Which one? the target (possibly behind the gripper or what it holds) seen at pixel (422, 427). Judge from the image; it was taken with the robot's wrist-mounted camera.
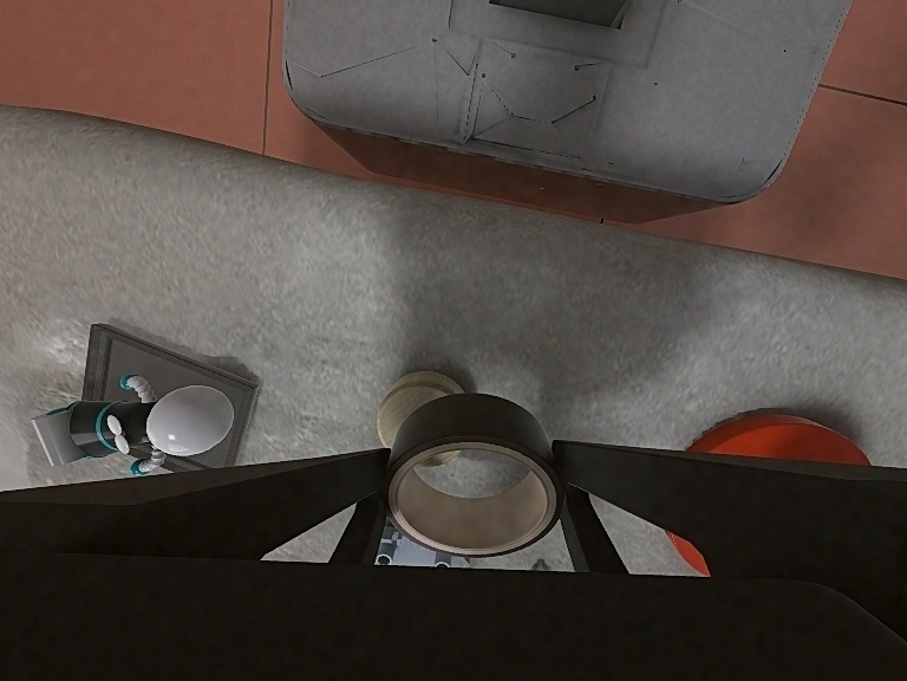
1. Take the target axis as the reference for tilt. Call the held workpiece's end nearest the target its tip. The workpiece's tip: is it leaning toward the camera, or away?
toward

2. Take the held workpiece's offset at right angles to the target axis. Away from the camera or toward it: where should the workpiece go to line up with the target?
Toward it

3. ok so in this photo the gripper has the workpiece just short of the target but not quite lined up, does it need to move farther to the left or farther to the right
farther to the left

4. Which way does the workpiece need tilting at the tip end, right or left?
Right
